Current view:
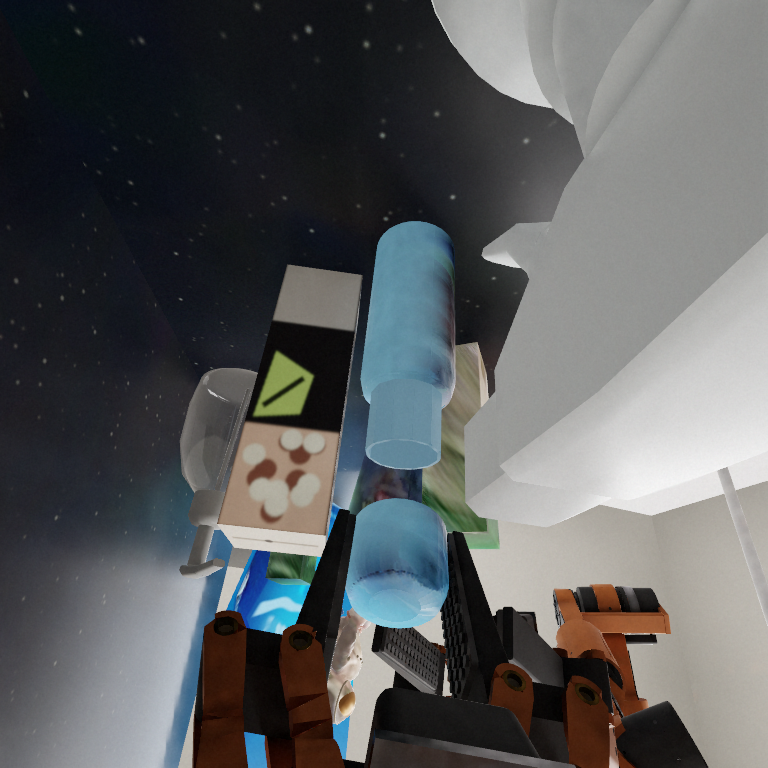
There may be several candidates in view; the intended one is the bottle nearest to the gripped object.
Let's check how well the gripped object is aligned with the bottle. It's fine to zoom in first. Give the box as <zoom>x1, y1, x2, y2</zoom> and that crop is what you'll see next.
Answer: <zoom>160, 370, 480, 690</zoom>
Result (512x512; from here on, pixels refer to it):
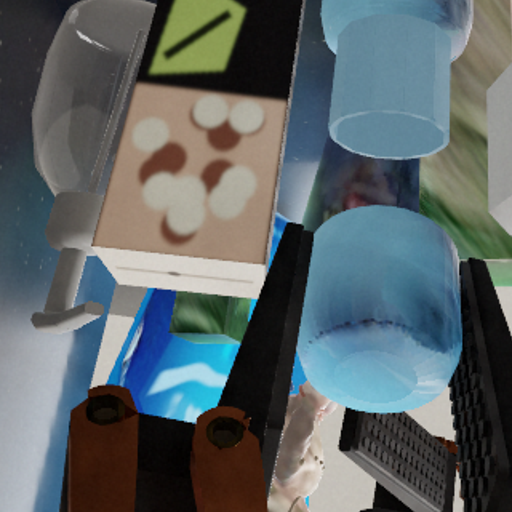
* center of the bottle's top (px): (389, 136)
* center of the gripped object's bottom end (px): (382, 261)
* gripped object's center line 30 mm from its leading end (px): (376, 367)
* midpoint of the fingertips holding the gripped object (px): (378, 277)
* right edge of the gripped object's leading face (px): (458, 267)
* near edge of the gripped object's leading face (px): (386, 205)
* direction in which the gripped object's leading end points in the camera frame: [0.08, -0.50, 0.86]
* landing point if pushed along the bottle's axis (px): (389, 149)
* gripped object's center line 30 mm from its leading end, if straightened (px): (374, 391)
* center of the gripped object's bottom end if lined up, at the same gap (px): (382, 252)
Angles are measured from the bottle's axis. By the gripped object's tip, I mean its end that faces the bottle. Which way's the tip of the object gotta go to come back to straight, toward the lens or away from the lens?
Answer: Toward
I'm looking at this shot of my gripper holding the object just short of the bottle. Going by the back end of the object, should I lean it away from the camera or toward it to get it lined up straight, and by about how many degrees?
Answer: Away from the camera, 28°
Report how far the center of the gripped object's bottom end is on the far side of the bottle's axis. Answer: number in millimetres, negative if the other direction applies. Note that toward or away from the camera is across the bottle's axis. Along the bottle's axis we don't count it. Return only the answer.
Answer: 9
